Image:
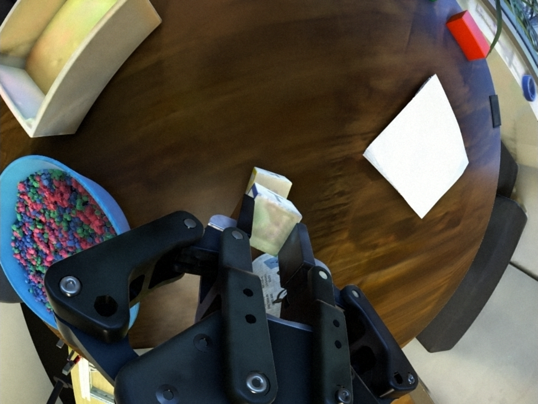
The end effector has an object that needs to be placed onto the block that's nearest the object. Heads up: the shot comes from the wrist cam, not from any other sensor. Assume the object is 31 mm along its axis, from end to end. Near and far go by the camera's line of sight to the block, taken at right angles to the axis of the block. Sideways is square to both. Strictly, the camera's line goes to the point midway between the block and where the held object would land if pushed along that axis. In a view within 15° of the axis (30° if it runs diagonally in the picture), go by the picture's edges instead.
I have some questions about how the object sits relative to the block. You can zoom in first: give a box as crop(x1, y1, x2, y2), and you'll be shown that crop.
crop(220, 150, 340, 270)
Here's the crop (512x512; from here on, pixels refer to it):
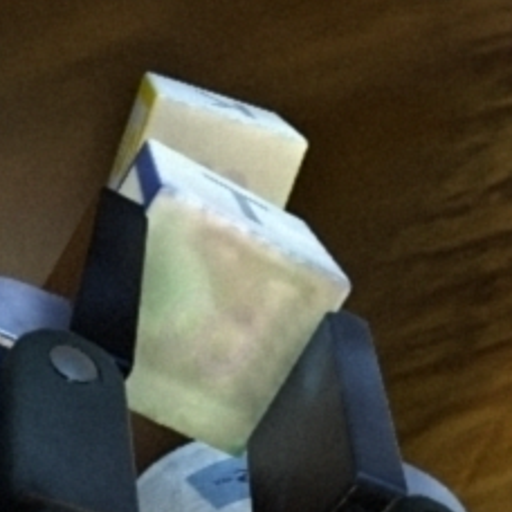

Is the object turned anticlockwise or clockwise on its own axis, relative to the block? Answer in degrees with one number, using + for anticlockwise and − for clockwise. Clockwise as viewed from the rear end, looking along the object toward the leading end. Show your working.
Across its leading end, its midline runs from [135, 335] to [227, 179]
Matched to the block, that would run from [151, 341] to [211, 172]
So it's rolled about 11° clockwise
Answer: -11

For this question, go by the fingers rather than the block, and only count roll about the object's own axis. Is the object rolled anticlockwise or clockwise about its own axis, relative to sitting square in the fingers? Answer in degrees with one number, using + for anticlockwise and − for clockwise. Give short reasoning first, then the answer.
Across its leading end, its midline runs from [135, 335] to [227, 179]
Square in the fingers, that would run from [137, 335] to [226, 178]
So it's rolled about 1° clockwise
Answer: -1

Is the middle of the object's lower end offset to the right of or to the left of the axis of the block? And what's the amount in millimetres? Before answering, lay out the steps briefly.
Leading end at [180, 258], block at [208, 192]
Gap along the axis ≈ 21.9 mm
Pushed straight on, it lands at [166, 221]
Its miss has a component of 49.7 px to the left
Scale that way ≈ 5.55 px/mm
Offset = 49.7 / 5.55 = 9.0 mm
Answer: 9.0 mm left

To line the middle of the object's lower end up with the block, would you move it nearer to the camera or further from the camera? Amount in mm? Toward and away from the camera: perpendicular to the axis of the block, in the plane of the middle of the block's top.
1.6 mm nearer

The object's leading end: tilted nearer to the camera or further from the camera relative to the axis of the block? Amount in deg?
0°

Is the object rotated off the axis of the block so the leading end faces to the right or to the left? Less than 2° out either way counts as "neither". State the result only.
neither
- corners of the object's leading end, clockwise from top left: [145, 134], [306, 222], [214, 373], [54, 294]
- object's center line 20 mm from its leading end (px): [195, 301]
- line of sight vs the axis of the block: 16°
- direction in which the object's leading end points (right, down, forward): [-0.13, -0.27, 0.95]
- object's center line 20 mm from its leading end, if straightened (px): [197, 301]
